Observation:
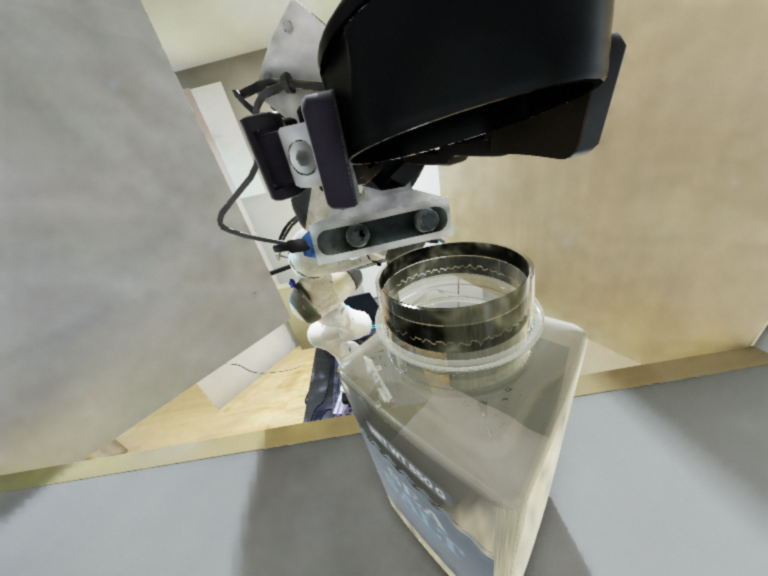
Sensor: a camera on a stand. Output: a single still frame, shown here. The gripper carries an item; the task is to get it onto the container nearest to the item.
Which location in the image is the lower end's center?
[453, 134]
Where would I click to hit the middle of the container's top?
[447, 267]
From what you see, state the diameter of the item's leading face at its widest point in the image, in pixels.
275
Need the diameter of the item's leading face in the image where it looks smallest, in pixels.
30
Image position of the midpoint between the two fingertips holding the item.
[476, 128]
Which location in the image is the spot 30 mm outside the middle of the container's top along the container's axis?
[439, 167]
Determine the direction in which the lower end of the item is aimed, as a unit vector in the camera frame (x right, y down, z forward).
[0.24, 0.89, 0.38]
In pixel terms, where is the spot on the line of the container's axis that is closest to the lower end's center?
[436, 138]
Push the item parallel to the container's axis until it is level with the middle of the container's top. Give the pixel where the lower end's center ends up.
[461, 270]
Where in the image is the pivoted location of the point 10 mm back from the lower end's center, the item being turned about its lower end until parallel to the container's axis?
[450, 82]
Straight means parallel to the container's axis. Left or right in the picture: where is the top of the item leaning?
Left
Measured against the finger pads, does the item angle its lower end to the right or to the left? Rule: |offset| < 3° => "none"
none
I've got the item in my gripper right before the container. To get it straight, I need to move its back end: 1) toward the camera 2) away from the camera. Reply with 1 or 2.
1
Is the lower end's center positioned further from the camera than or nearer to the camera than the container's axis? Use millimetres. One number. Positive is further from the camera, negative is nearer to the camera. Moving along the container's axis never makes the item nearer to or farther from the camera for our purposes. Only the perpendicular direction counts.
-3
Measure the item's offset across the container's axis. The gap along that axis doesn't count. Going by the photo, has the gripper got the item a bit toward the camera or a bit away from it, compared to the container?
A bit toward the camera, 3 mm.
